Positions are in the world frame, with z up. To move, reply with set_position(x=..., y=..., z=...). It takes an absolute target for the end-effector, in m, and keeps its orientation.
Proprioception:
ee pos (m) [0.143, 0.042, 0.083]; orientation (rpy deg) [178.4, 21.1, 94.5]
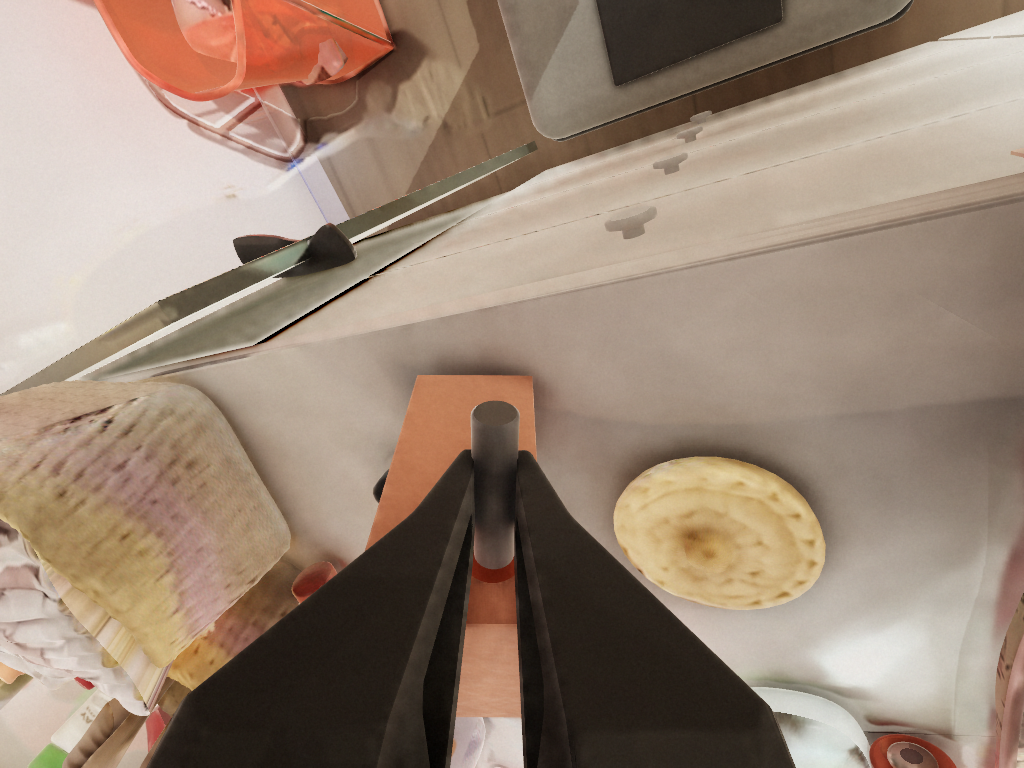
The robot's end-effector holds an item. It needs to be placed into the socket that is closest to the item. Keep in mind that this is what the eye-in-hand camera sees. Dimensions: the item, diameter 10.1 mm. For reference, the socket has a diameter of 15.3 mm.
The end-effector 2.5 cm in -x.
set_position(x=0.118, y=0.042, z=0.083)
